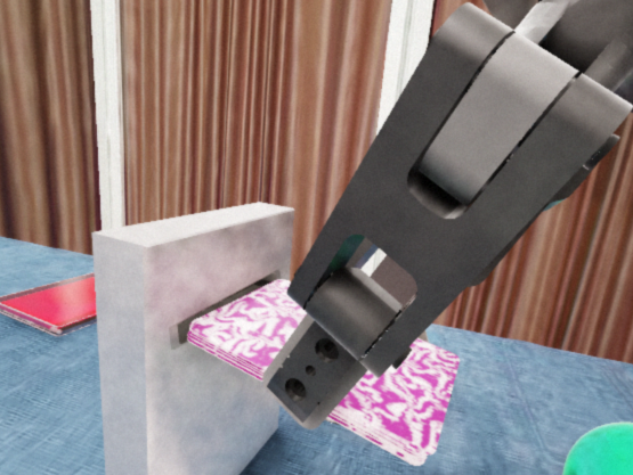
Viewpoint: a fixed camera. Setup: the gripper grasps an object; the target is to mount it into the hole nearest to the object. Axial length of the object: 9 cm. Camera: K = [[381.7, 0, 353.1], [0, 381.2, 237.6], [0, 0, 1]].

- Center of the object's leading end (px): [239, 301]
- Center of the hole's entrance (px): [236, 301]
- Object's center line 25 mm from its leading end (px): [289, 326]
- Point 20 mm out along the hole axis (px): [278, 313]
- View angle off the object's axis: 59.6°
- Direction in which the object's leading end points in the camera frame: [-0.88, -0.33, 0.33]
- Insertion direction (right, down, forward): [-0.93, -0.19, 0.32]
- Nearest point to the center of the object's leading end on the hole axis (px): [239, 302]
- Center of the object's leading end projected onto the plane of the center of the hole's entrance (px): [236, 301]

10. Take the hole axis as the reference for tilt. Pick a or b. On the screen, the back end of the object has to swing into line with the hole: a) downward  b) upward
b

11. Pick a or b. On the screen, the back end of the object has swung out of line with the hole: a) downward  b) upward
a
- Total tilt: 8.7°
